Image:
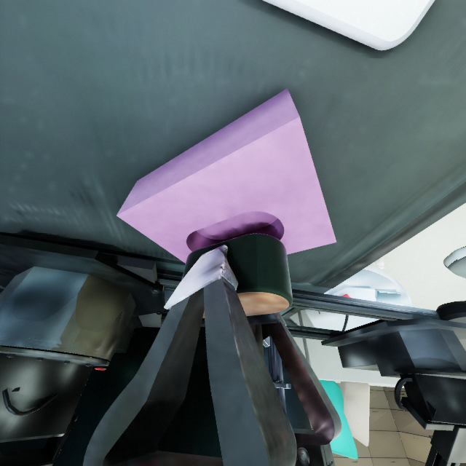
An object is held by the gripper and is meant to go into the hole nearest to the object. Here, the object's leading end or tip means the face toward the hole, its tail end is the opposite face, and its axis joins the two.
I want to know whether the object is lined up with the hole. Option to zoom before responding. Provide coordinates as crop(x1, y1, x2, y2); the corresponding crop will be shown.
crop(150, 130, 350, 330)
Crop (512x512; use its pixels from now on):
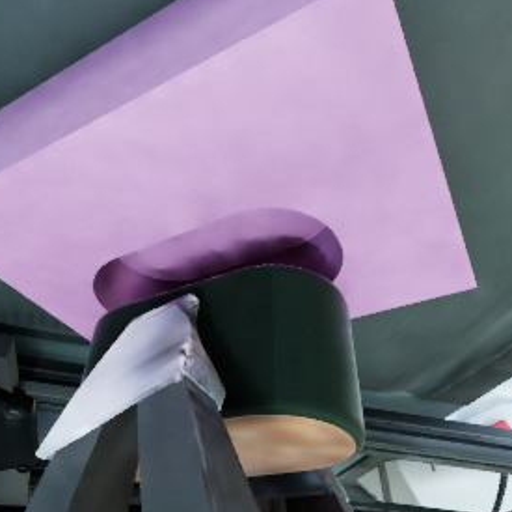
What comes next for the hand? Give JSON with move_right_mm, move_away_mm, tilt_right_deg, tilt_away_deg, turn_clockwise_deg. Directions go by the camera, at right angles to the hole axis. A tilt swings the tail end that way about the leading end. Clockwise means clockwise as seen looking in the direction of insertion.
{"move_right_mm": -1.4, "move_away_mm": -4.4, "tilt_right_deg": 1, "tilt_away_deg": 0, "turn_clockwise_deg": 0}
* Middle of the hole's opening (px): (211, 280)
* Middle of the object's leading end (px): (214, 323)
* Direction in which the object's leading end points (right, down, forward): [0.06, -0.78, 0.63]
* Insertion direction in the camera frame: [0.05, -0.77, 0.63]
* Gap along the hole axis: 10.7 mm
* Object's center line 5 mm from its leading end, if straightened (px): (213, 340)
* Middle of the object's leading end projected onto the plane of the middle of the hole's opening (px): (215, 290)
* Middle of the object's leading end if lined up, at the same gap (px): (209, 314)
